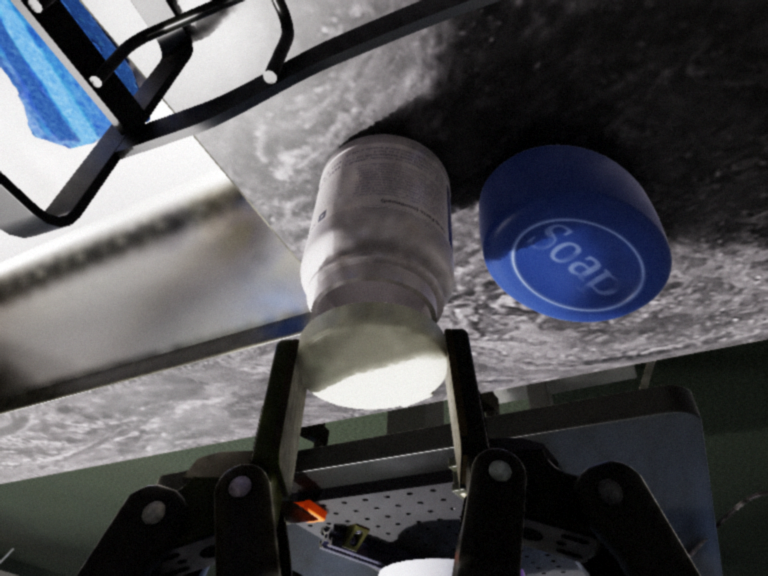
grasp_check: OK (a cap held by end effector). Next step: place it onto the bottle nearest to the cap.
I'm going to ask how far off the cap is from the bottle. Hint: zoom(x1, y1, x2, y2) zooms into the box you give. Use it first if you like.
zoom(290, 200, 520, 430)
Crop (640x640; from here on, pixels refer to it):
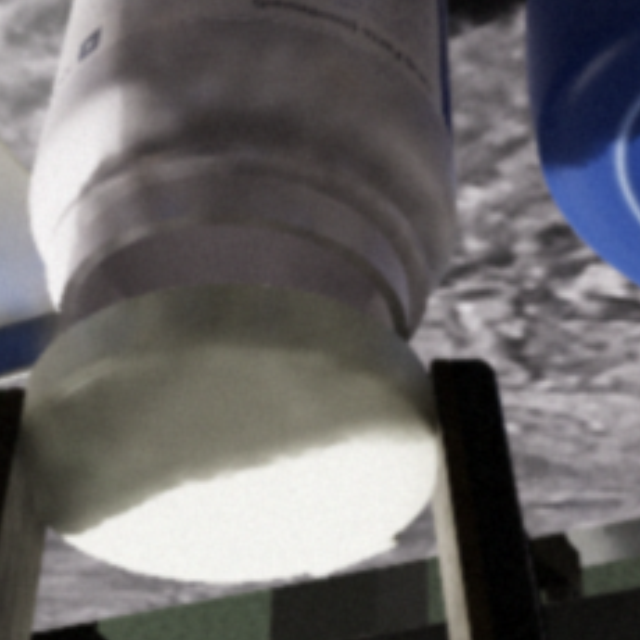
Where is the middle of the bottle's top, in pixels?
[233, 334]
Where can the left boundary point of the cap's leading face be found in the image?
[20, 411]
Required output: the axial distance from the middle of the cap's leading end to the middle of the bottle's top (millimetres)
7
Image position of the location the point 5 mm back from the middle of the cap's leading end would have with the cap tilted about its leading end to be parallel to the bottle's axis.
[225, 456]
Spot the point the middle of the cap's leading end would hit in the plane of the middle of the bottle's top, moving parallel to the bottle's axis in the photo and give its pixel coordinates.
[234, 360]
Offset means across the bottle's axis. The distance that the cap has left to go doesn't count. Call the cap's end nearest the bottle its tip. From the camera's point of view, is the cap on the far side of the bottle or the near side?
The far side
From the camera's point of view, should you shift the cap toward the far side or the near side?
The near side
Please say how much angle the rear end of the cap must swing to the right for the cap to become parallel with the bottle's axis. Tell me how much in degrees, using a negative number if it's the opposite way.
-5
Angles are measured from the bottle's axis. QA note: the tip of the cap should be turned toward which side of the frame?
Right
